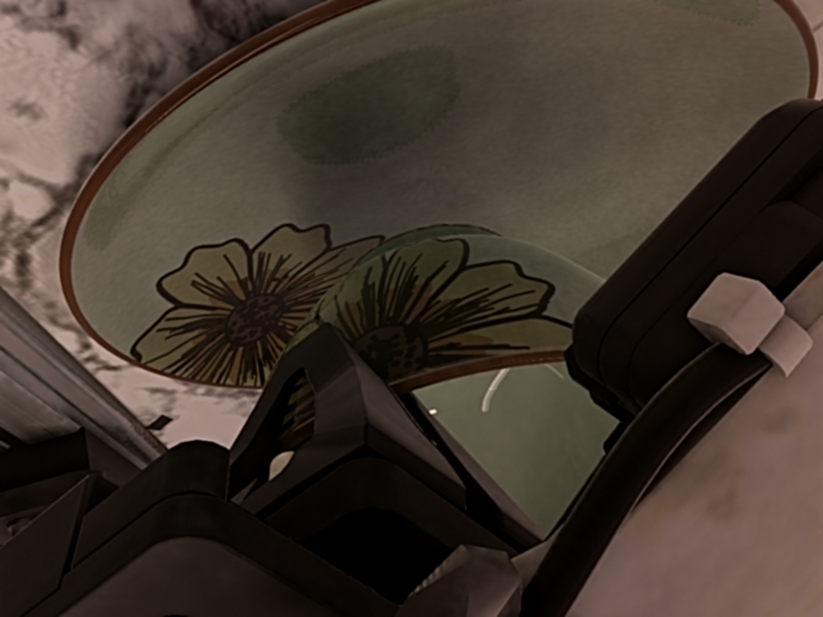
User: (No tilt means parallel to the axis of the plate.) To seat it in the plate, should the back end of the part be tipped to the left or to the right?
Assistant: right
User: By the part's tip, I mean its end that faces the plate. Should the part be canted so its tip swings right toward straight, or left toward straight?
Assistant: Left
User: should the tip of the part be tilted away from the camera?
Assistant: no
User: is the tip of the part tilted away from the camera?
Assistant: yes
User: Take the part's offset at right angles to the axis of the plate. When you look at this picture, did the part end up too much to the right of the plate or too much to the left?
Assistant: left
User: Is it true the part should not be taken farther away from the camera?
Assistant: Yes
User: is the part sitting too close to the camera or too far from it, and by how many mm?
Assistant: too far from the camera, 9.5 mm
